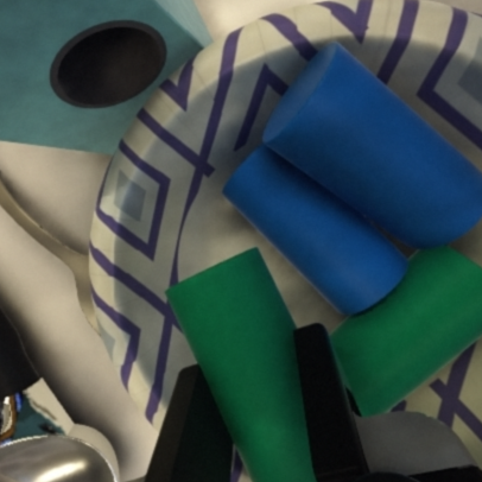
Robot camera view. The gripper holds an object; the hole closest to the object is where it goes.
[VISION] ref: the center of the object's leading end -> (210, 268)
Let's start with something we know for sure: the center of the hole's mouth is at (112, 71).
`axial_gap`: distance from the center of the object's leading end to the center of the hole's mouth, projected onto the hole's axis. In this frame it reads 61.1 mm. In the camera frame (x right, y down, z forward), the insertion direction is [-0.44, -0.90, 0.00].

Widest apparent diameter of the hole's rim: 107 px
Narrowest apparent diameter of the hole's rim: 71 px
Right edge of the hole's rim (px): (160, 49)
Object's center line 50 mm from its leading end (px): (291, 438)
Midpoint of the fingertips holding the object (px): (261, 377)
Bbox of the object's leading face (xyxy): [163, 246, 256, 290]
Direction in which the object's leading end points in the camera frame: [-0.43, -0.90, 0.07]
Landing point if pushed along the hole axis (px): (114, 70)
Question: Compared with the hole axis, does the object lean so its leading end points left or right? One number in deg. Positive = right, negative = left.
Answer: +1
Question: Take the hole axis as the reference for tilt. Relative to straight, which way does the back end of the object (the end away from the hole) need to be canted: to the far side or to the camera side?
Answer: Far side
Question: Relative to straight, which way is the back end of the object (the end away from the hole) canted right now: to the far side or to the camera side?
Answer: Camera side
